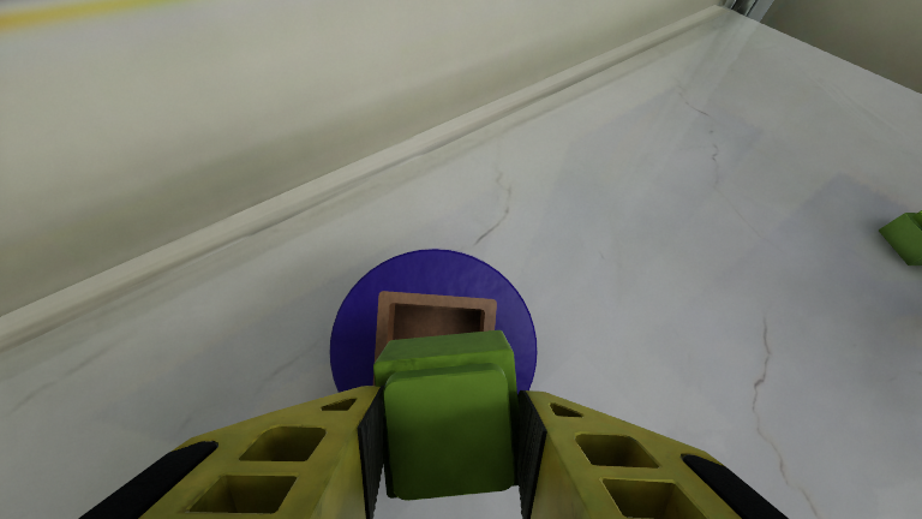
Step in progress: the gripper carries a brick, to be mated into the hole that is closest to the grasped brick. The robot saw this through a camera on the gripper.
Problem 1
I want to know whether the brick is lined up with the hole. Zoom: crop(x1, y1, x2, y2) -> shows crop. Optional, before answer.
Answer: crop(340, 240, 570, 470)
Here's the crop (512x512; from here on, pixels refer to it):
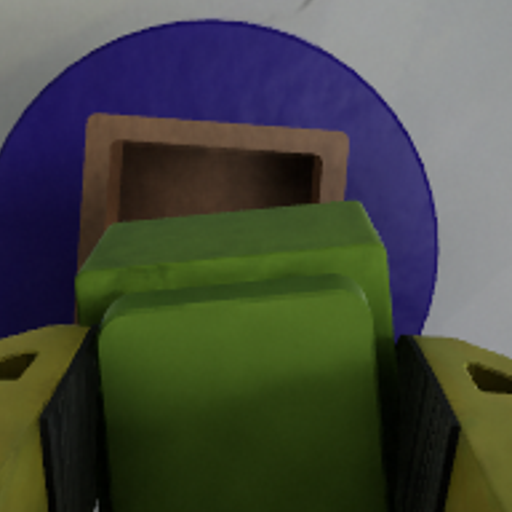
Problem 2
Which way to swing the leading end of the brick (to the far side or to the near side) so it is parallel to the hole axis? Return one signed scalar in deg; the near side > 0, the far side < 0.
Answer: 0
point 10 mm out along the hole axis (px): [206, 272]
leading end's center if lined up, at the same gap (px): [199, 322]
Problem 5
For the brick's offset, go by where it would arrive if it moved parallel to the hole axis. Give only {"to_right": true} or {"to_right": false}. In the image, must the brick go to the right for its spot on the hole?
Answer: {"to_right": false}
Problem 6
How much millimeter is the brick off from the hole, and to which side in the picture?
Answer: 6.0 mm to the right
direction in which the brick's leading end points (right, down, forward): [-0.02, -0.05, 1.00]
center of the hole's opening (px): [209, 252]
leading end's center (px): [246, 337]
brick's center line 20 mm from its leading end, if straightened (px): [246, 417]
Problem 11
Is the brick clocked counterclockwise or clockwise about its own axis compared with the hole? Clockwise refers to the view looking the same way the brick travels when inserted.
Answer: counterclockwise
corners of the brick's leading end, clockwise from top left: [105, 223], [362, 198], [384, 449], [131, 474]
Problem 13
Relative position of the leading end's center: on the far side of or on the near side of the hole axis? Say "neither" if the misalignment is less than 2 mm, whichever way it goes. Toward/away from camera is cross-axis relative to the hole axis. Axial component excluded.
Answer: neither
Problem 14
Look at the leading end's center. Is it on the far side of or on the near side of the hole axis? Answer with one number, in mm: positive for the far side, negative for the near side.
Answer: 1.5
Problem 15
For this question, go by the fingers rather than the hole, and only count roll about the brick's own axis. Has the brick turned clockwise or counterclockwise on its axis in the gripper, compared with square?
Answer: counterclockwise
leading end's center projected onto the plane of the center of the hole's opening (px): [246, 264]
